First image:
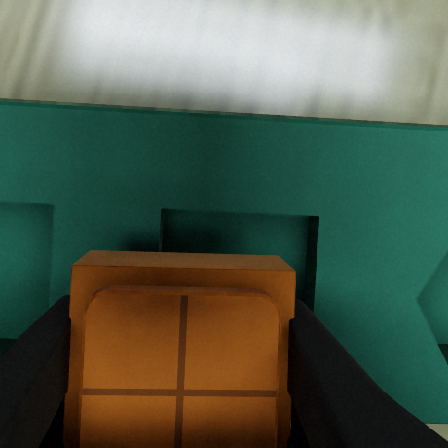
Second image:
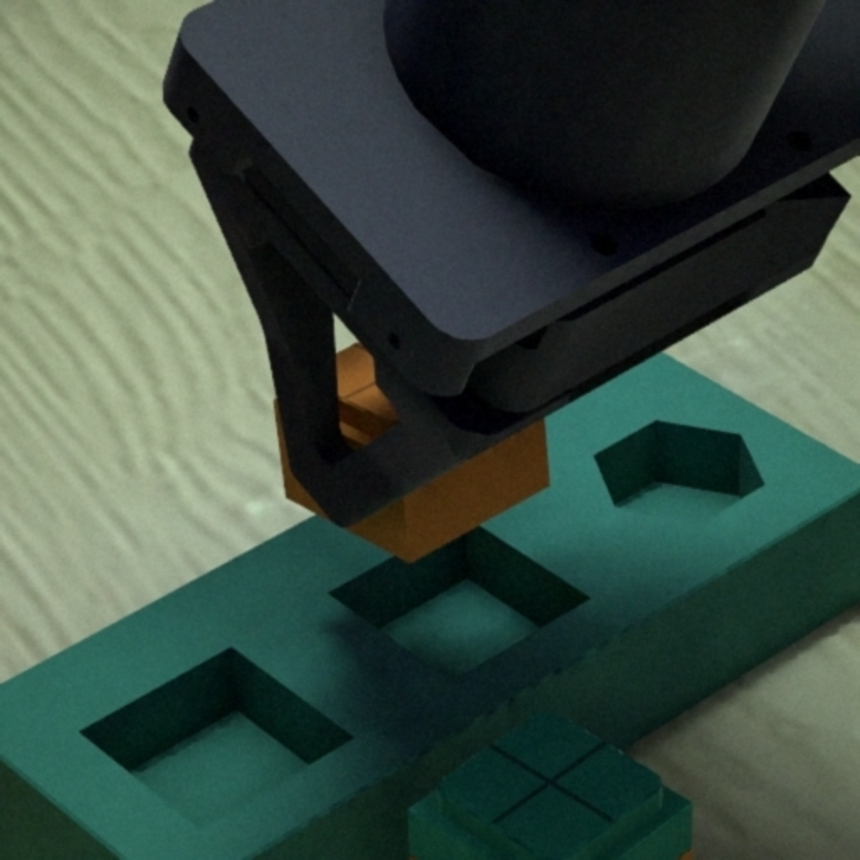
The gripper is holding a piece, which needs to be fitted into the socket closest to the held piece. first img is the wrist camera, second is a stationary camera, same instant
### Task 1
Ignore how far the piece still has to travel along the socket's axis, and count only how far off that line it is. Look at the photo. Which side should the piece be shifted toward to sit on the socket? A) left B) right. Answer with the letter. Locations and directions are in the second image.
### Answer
B

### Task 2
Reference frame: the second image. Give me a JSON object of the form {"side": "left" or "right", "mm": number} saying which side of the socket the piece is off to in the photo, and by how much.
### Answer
{"side": "left", "mm": 6.5}

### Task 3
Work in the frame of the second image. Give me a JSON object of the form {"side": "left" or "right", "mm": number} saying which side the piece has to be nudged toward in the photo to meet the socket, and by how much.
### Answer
{"side": "right", "mm": 6.5}

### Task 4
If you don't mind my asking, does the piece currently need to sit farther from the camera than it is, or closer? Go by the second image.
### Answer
farther

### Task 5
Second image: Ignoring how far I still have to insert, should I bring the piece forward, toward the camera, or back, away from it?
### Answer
I should bring it back.

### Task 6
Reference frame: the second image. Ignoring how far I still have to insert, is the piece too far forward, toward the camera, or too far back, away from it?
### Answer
It's too far forward.

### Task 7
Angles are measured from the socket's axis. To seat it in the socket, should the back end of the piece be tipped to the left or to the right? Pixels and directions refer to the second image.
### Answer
right

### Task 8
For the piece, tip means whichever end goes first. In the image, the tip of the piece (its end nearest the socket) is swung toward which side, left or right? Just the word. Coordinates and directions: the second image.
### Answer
right

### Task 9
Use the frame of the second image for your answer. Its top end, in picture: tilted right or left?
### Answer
left

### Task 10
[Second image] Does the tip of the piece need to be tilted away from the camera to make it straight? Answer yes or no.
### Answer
yes

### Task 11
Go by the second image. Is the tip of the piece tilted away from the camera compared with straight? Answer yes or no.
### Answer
no

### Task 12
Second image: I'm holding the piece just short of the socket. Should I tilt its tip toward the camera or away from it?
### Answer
Away from the camera.
